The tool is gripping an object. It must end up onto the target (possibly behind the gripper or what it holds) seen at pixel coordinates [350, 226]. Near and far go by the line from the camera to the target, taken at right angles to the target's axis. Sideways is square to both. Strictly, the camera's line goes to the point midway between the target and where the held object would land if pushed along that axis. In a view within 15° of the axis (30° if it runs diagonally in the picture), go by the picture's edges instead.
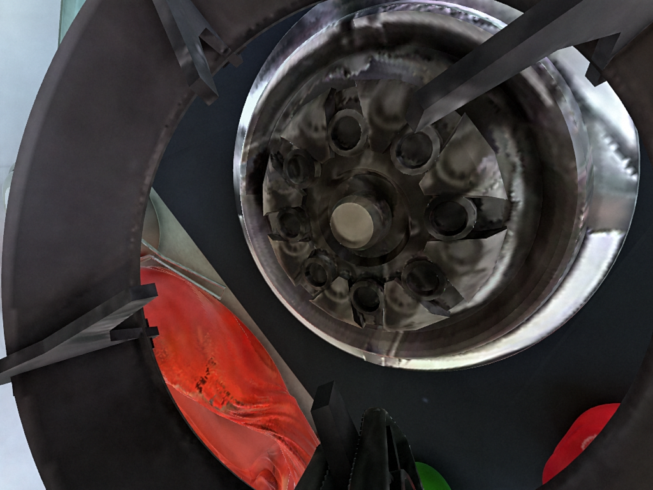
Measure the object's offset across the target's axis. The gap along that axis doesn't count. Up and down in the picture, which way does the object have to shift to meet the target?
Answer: Down

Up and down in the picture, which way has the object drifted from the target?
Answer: Up

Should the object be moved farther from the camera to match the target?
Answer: Yes

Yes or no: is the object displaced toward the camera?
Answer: Yes

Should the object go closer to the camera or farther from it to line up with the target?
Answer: Farther

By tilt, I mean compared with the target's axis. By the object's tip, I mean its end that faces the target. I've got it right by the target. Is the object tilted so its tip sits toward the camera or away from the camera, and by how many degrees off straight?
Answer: Tip away from the camera, 17.1°

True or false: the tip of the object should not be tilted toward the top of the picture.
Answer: False

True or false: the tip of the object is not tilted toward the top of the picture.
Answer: True
